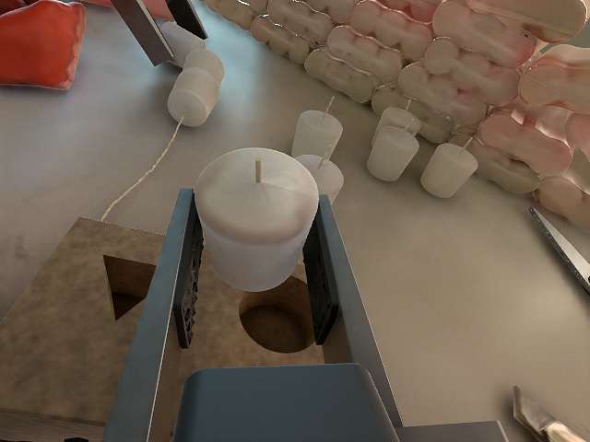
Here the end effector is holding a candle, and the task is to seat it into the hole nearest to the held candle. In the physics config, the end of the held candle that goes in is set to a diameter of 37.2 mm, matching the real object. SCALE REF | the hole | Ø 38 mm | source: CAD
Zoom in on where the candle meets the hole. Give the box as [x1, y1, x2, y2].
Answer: [120, 100, 410, 390]
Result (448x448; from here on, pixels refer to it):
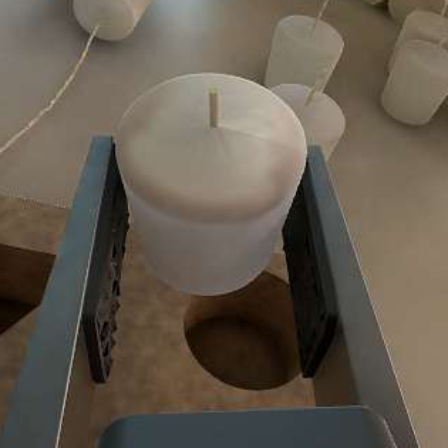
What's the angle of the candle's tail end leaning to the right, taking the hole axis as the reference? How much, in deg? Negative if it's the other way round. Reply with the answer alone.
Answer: -6
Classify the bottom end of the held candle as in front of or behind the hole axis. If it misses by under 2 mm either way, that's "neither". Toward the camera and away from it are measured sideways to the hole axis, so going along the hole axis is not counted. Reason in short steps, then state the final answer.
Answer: Lower end at (208, 237), hole at (251, 323)
Gap along the axis ≈ 24.1 mm
Pushed straight in, it lands at (194, 289)
Its miss has a component of 13.6 px away from the viewer
Scale that way ≈ 3.05 px/mm
Offset = 13.6 / 3.05 = 4.5 mm
Answer: behind
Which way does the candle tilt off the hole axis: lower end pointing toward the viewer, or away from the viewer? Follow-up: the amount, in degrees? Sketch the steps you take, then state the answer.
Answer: If it were straight, the candle would be seen about 39° from end-on
It's seen about 31° from end-on
Its tail end leans 39 - 31 = 8° toward the viewer, so its lower end points away from the viewer
Answer: 8° away
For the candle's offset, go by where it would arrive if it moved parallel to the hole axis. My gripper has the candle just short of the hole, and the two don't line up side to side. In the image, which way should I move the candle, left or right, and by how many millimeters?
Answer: Right, 18.5 mm
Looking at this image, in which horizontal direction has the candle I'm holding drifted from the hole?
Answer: To the left.
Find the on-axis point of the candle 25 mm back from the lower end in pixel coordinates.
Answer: (211, 178)
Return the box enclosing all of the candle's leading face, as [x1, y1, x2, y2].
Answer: [142, 186, 273, 297]
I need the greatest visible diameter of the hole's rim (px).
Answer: 136
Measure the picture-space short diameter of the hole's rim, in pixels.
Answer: 119
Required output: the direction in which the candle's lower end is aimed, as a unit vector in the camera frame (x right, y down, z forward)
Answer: [-0.12, 0.60, 0.79]
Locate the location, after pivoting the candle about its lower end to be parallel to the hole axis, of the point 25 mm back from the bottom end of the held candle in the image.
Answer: (227, 169)
